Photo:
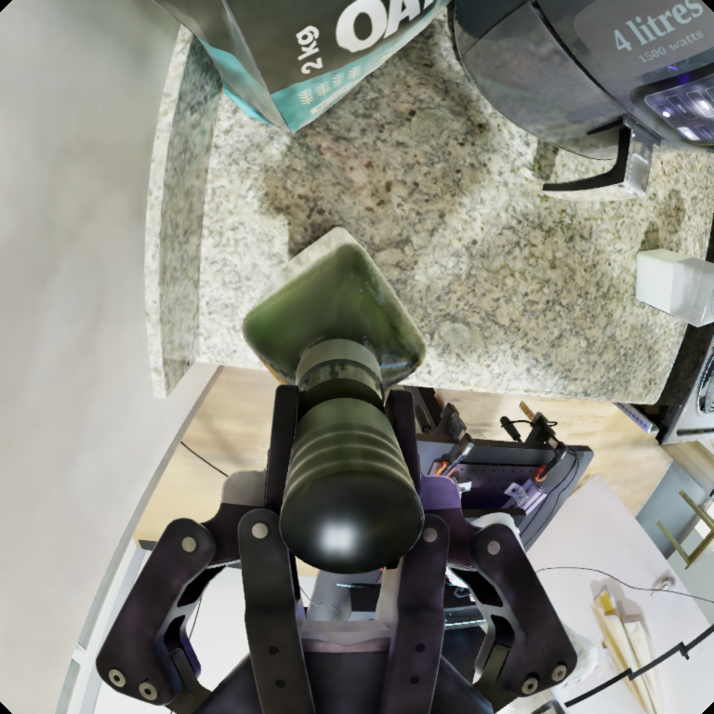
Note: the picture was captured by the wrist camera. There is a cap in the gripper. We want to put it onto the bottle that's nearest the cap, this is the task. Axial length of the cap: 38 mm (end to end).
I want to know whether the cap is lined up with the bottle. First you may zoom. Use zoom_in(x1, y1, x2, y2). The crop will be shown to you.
zoom_in(190, 300, 520, 630)
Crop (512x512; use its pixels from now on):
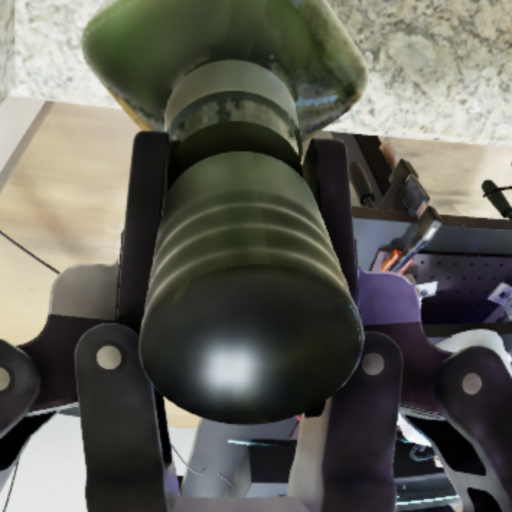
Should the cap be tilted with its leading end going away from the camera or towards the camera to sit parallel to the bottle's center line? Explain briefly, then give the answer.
If it were straight, the cap would be seen about 38° from end-on
It's seen about 30° from end-on
Its back end leans 38 - 30 = 8° towards the camera, so its leading end points away from the camera
Answer: towards
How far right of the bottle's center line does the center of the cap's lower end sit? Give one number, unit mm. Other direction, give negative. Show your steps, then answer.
Leading end at (239, 223), bottle at (234, 181)
Gap along the axis ≈ 6.0 mm
Pushed straight on, it lands at (238, 205)
Its miss has a component of 2.0 px right
Scale that way ≈ 4.99 px/mm
Offset = 2.0 / 4.99 = 0.4 mm
Answer: 0.4
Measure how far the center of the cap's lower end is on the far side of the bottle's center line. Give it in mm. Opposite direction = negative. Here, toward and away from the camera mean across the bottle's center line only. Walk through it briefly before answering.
Leading end at (239, 223), bottle at (234, 181)
Gap along the axis ≈ 6.0 mm
Pushed straight on, it lands at (238, 205)
Its miss has a component of 24.0 px away from the camera
Scale that way ≈ 4.05 px/mm
Offset = 24.0 / 4.05 = 5.9 mm
Answer: 5.9
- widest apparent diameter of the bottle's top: 138 px
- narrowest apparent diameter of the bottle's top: 114 px
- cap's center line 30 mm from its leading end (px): (249, 323)
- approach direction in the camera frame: [-0.08, -0.40, 0.91]
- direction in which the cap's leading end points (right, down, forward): [-0.08, -0.26, 0.96]
